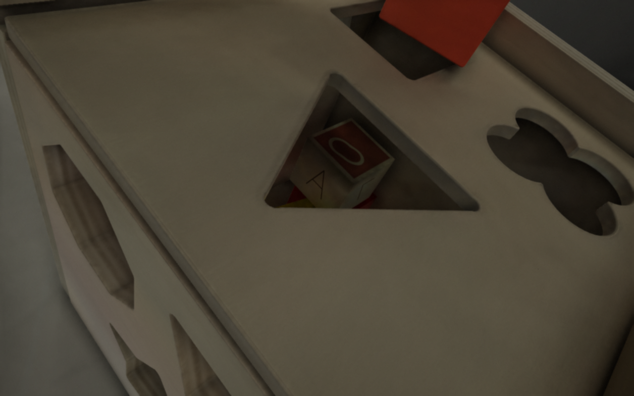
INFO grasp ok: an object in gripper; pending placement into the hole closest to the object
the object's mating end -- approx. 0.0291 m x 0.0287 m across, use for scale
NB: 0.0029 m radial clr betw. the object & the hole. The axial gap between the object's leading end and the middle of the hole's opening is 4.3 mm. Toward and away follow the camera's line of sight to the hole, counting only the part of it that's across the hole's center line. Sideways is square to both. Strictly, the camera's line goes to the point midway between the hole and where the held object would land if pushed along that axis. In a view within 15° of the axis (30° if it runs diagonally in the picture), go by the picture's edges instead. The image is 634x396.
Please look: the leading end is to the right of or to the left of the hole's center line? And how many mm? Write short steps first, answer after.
Leading end at (432, 27), hole at (402, 34)
Gap along the axis ≈ 4.3 mm
Pushed straight in, it lands at (425, 40)
Its miss has a component of 23.2 px to the right
Scale that way ≈ 3.19 px/mm
Offset = 23.2 / 3.19 = 7.3 mm
Answer: Right, 7.3 mm

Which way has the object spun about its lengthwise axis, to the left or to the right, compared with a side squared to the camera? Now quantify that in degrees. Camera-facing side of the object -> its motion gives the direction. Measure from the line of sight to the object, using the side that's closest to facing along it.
Left, 5°

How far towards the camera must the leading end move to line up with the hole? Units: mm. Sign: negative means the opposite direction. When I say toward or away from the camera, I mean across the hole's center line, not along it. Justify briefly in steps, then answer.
Leading end at (432, 27), hole at (402, 34)
Gap along the axis ≈ 4.3 mm
Pushed straight in, it lands at (425, 40)
Its miss has a component of 6.1 px further from the camera
Scale that way ≈ 1.39 px/mm
Offset = 6.1 / 1.39 = 4.4 mm
Answer: +4.4

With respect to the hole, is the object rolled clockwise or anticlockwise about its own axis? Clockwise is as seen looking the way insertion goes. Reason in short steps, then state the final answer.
Across its leading end, its midline runs from (393, 4) to (473, 51)
Matched to the hole, that would run from (400, 1) to (468, 55)
So it's rolled about 18° anticlockwise
Answer: Anticlockwise
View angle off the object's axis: 68°
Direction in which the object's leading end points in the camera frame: [-0.31, 0.60, 0.74]
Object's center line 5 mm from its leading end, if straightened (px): (441, 13)
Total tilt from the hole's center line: 0°
